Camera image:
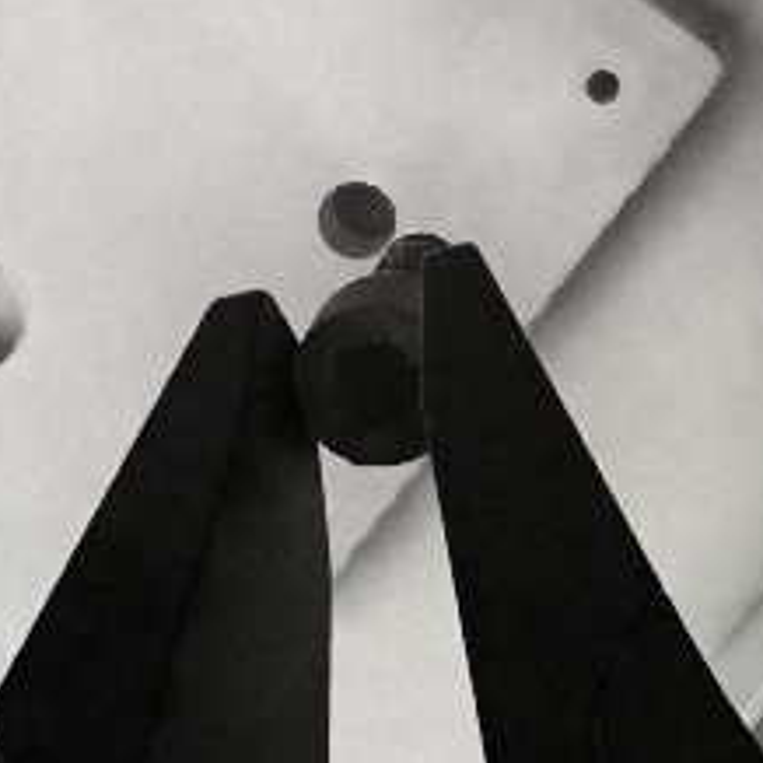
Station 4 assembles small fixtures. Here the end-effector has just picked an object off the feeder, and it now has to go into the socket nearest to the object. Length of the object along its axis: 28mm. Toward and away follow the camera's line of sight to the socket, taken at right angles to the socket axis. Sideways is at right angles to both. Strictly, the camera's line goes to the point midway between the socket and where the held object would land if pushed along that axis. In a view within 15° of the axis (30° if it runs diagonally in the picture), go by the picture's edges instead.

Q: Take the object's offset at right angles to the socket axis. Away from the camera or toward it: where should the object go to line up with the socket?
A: Away from it
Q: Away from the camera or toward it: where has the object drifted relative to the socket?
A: Toward it
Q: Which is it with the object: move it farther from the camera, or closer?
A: Move it farther from the camera, 8.1 mm.
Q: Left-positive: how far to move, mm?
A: 8.4 mm
